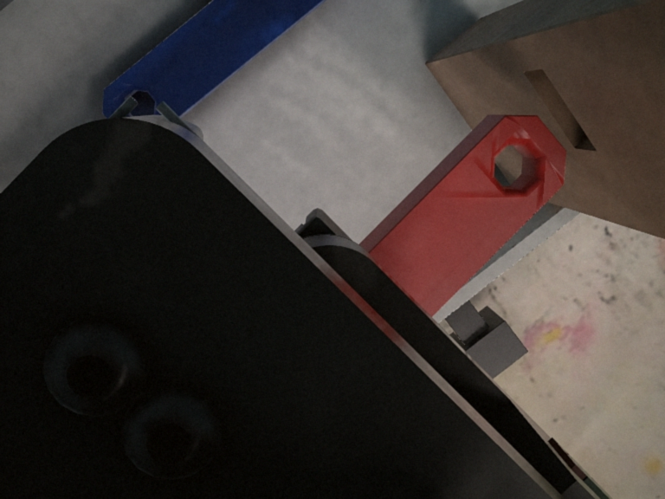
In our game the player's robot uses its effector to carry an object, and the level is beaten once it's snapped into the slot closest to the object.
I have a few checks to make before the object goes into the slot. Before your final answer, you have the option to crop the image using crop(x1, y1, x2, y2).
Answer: crop(255, 0, 665, 410)
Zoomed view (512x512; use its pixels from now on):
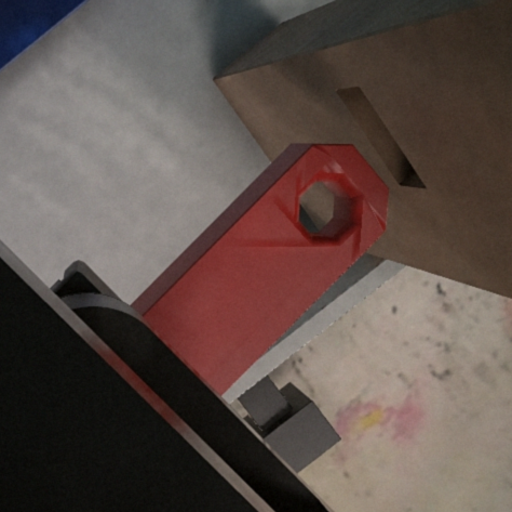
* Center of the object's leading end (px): (358, 165)
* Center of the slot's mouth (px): (380, 138)
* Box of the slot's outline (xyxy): [334, 86, 427, 188]
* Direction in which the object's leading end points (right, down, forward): [0.71, -0.71, 0.00]
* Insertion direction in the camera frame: [0.78, -0.62, -0.04]
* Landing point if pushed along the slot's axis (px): (394, 137)

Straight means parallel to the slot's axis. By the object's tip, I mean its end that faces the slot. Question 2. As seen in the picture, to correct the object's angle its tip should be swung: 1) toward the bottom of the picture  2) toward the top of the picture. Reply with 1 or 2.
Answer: 1

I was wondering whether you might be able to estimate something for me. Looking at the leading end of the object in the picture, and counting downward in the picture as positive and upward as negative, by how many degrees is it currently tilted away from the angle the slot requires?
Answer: -7°

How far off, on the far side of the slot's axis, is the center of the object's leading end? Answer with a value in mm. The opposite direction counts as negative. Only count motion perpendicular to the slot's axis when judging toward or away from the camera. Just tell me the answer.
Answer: -5.7

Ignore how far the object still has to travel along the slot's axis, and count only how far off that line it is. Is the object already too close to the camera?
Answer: Yes

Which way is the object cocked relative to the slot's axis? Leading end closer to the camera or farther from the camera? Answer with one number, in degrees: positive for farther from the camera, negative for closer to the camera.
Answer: 2

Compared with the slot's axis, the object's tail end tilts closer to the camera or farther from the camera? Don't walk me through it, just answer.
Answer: Closer

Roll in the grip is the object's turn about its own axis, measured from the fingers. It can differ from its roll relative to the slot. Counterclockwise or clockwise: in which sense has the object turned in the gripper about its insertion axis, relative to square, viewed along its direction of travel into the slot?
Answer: Clockwise

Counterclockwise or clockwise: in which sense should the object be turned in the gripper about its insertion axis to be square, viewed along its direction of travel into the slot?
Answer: Counterclockwise

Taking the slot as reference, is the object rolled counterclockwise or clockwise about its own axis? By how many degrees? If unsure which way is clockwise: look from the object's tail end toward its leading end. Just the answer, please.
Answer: Clockwise, 3°

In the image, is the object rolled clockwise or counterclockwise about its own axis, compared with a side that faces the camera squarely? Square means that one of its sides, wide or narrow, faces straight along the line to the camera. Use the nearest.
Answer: Clockwise
